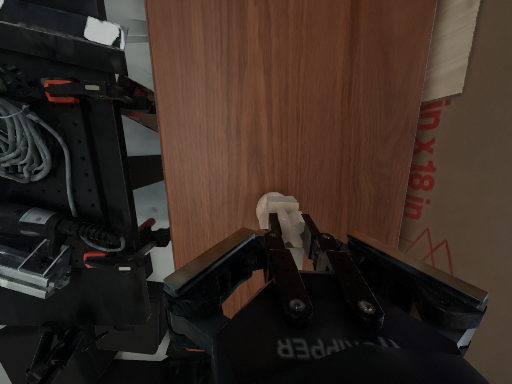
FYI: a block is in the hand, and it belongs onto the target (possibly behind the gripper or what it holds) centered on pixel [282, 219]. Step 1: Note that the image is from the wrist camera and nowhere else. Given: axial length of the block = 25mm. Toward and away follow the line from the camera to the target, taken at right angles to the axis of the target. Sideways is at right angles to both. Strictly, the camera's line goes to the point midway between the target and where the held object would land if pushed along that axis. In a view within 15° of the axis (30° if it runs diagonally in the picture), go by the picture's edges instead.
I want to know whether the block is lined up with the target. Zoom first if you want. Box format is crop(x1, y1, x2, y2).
crop(250, 170, 350, 270)
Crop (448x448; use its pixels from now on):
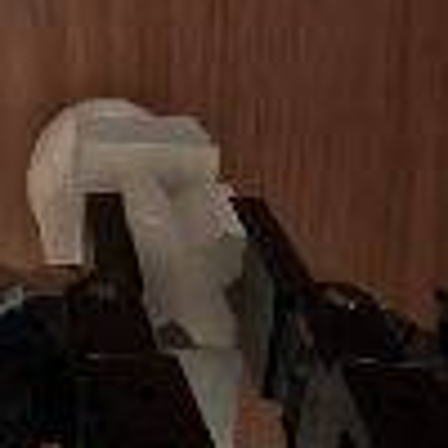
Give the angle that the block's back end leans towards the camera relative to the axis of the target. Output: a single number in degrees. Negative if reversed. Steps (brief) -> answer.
Leading end at (163, 228)
20 mm back along its center line: (178, 274)
If it were straight, that would be at (178, 267)
The difference has a component of 6.6 px farther from the camera
At about 4.97 px/mm, that's 6.6 / 4.97 = 1.3 mm
Its back end leans asin(1.3 / 20) = 4° that way, so its leading end points closer to the camera
So: -4
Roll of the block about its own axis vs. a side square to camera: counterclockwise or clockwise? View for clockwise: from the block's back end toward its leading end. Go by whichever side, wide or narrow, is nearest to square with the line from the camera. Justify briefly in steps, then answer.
Across its leading end, its midline runs from (106, 220) to (219, 236)
Square to the camera, that would run from (108, 245) to (218, 211)
So it's rolled about 28° clockwise
So: Clockwise
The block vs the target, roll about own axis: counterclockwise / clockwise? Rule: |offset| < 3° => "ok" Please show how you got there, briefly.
Across its leading end, its midline runs from (106, 220) to (219, 236)
Matched to the target, that would run from (106, 226) to (220, 230)
So it's rolled about 6° clockwise
So: Clockwise
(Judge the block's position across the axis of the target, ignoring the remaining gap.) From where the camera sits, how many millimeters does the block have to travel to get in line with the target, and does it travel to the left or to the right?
2.8 mm, to the left
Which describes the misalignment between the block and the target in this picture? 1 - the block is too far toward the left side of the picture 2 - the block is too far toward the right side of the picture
2
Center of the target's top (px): (146, 221)
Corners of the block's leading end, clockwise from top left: (117, 167), (231, 184), (207, 287), (97, 271)
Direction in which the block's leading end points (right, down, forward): [0.02, -0.28, 0.96]
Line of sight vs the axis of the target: 21°
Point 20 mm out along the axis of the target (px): (159, 257)
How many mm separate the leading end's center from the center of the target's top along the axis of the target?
Unclear at this size: about 2 to 21 mm. A closer look would help.
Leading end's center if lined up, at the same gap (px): (149, 229)
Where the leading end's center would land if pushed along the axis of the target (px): (159, 220)
